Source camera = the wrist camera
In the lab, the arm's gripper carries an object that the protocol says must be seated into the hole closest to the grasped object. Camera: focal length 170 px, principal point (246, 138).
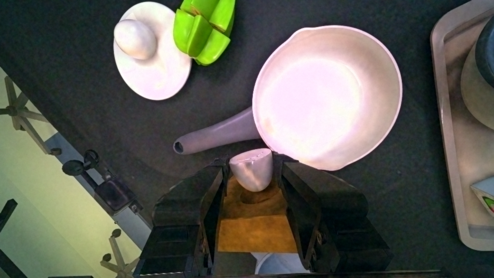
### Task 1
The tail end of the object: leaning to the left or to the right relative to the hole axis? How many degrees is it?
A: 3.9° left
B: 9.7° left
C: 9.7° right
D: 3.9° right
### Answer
D

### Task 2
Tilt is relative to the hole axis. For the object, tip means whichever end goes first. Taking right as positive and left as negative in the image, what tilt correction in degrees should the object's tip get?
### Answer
3.9°

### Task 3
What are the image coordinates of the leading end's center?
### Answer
(259, 189)

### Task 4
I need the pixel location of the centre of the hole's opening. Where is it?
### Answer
(259, 190)

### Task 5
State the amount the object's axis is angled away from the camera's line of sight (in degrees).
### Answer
65.0

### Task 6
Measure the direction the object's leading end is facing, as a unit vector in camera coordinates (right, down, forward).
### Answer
[0.27, 0.95, 0.14]

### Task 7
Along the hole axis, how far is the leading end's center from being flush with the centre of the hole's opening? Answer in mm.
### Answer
2.1 mm

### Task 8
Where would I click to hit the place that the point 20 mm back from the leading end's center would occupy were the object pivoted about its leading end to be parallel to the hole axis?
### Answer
(251, 168)

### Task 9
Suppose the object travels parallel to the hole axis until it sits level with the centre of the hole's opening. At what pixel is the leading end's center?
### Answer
(260, 191)
